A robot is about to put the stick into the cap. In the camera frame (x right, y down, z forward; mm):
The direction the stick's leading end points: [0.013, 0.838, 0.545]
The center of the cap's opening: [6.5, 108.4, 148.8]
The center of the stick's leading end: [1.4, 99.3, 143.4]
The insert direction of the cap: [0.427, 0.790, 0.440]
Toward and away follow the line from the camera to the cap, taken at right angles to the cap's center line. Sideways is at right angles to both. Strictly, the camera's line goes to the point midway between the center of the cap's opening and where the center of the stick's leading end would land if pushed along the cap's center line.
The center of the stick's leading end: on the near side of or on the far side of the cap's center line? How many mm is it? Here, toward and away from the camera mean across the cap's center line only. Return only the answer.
0.2 mm to the near side
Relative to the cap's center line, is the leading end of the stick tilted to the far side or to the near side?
far side
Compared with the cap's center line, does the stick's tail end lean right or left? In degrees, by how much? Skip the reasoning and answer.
16° right
